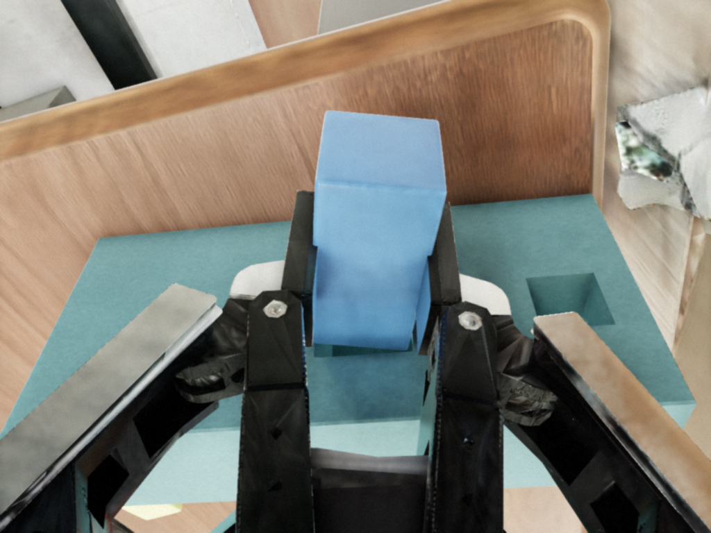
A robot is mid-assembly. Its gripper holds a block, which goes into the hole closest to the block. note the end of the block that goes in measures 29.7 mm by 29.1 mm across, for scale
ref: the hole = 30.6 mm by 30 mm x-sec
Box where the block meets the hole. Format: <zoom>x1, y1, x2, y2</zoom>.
<zoom>220, 80, 540, 400</zoom>
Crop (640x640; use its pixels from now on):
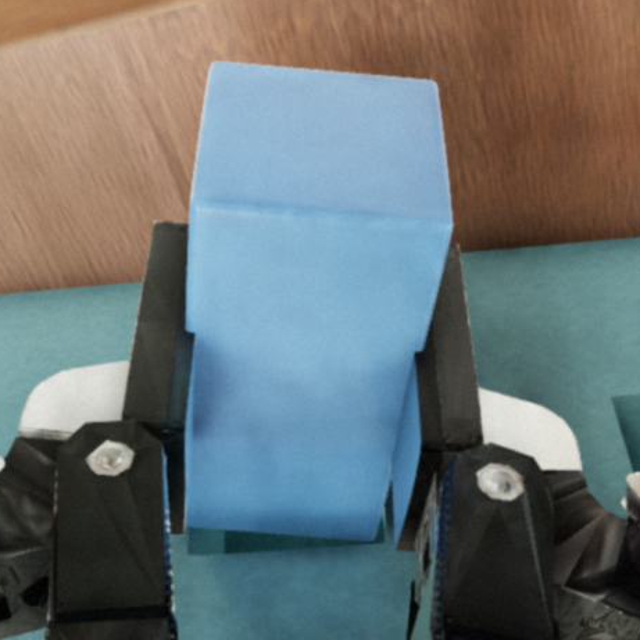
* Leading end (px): [281, 458]
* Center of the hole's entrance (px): [285, 471]
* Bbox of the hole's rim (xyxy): [186, 394, 387, 556]
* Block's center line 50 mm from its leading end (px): [313, 202]
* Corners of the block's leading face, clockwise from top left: [196, 382], [372, 396], [375, 544], [178, 528]
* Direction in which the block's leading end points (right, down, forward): [-0.07, 0.69, 0.72]
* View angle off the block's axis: 39 degrees
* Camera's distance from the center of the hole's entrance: 17.6 cm
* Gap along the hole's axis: 3.1 mm
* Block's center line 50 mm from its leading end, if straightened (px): [236, 194]
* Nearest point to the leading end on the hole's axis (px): [283, 458]
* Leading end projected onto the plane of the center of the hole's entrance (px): [283, 471]
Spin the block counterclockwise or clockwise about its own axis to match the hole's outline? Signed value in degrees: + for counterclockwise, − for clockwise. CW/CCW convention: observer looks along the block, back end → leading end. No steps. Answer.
3
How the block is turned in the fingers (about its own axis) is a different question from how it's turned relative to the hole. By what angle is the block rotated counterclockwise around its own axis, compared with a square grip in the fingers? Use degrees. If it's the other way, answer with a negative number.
-1
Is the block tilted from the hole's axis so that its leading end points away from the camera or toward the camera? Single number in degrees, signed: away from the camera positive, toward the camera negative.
4
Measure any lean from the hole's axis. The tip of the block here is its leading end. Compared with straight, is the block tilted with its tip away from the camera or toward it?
It's tilted with its tip away from the camera.
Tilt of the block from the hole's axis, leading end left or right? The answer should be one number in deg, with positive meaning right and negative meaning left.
-11
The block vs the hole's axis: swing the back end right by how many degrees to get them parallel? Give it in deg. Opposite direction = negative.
-11
